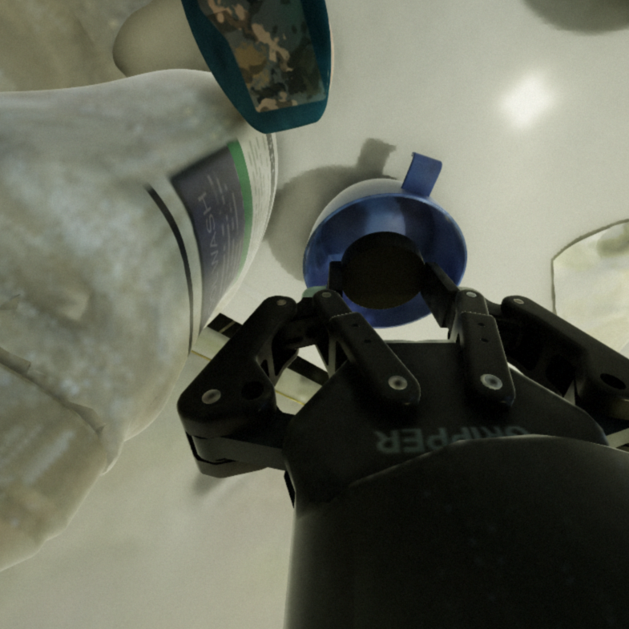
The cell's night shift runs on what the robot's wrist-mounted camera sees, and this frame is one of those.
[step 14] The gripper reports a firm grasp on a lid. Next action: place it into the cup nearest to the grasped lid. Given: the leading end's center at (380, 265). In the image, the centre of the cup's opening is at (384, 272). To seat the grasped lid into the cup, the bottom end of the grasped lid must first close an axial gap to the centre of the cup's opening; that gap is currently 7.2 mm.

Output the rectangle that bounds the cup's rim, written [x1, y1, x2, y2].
[305, 196, 464, 327]
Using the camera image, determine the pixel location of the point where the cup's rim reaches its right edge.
(464, 258)
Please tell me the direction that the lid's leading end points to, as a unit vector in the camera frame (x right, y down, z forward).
[-0.04, -0.67, 0.74]
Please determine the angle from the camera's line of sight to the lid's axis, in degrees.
40
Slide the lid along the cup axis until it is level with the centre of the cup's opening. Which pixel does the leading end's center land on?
(379, 259)
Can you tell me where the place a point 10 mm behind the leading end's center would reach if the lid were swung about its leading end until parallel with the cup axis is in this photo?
(382, 274)
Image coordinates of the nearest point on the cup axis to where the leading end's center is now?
(385, 279)
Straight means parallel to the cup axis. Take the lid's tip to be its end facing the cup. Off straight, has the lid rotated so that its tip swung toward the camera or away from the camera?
Toward the camera
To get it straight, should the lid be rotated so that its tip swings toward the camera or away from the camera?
Away from the camera
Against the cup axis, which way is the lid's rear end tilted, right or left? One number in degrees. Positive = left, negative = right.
-1
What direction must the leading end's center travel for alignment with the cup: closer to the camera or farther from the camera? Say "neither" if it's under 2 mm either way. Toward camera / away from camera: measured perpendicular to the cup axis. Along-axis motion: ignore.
farther
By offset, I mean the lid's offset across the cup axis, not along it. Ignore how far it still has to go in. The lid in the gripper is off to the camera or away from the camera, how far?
To the camera, 10.9 mm.
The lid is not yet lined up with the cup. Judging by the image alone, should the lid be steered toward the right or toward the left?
Toward the right
